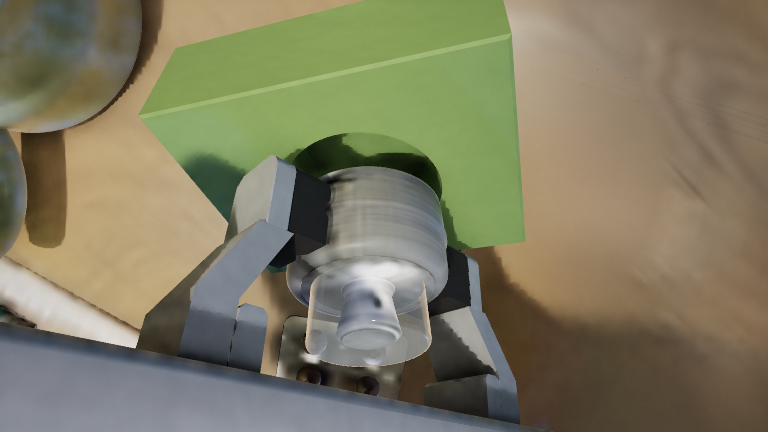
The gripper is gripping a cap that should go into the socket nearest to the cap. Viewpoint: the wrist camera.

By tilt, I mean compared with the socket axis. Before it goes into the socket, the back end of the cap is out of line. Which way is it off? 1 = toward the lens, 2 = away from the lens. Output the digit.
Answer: 2
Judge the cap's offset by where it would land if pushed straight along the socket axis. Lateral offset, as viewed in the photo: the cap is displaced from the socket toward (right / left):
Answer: Right
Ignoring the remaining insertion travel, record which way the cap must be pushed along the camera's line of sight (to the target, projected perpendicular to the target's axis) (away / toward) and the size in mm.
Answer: Toward, 3.4 mm
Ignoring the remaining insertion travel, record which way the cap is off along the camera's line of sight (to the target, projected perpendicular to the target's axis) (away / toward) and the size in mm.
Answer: Away, 3.4 mm
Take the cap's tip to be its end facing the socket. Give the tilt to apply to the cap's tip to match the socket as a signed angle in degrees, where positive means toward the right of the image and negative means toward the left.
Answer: +5°
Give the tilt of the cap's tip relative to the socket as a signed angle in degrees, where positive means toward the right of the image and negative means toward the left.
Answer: -5°
